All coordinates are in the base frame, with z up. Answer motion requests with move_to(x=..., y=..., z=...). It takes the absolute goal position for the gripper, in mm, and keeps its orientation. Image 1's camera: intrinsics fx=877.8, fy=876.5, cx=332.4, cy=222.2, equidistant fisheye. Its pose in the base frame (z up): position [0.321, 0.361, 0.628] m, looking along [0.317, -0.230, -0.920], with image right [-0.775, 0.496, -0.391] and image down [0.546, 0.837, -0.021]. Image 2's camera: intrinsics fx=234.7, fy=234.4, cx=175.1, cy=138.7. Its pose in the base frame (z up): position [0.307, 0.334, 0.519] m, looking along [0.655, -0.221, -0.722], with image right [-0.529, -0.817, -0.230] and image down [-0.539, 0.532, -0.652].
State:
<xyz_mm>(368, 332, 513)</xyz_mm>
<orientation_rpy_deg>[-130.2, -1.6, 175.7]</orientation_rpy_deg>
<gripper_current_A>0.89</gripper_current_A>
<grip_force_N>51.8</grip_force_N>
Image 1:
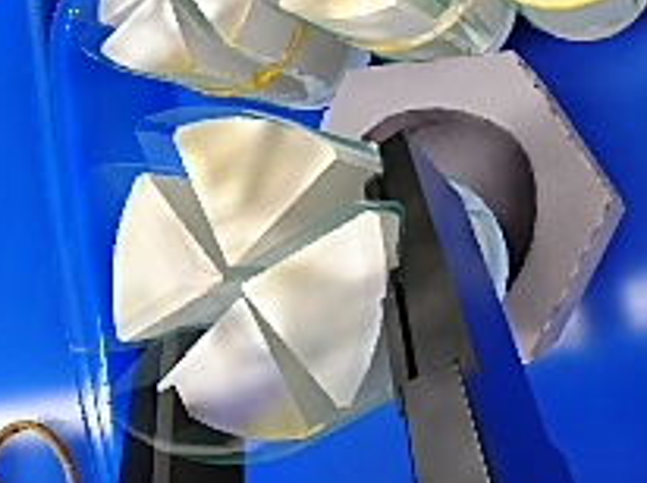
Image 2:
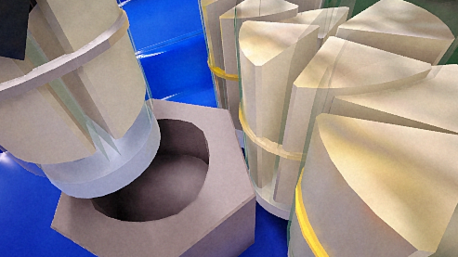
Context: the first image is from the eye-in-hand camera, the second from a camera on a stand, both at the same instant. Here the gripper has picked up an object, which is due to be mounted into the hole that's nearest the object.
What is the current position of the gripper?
(368, 332, 513)

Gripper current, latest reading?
0.89 A

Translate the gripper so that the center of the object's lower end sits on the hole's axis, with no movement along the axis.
move_to(x=361, y=323, z=513)

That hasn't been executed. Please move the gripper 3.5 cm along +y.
move_to(x=368, y=367, z=513)
